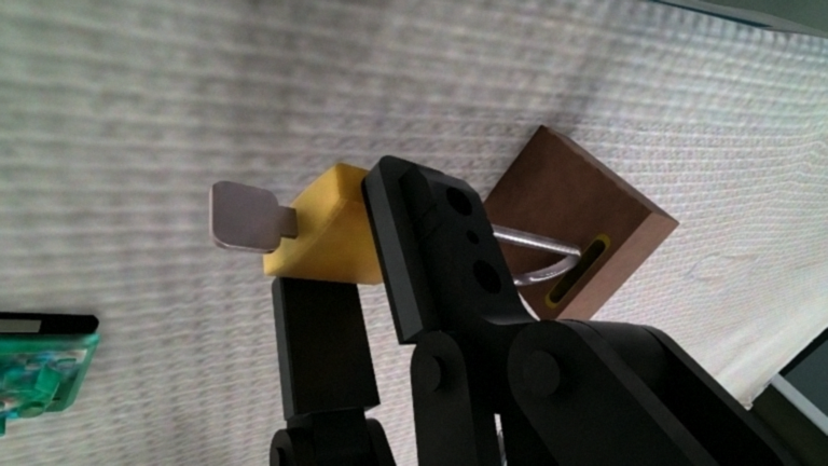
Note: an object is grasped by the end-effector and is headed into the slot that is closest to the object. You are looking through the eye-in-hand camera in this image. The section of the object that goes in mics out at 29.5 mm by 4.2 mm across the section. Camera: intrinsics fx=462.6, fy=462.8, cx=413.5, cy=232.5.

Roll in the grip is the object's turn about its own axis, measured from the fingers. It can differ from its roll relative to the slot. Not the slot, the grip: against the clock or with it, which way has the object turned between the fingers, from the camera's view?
with
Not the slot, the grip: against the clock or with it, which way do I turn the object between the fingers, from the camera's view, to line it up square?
against
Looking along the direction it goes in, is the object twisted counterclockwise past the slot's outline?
No.
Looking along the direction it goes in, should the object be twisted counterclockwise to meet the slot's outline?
Yes.
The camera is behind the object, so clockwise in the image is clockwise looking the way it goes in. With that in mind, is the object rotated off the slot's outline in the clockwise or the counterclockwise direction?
It's rotated off in the clockwise direction.
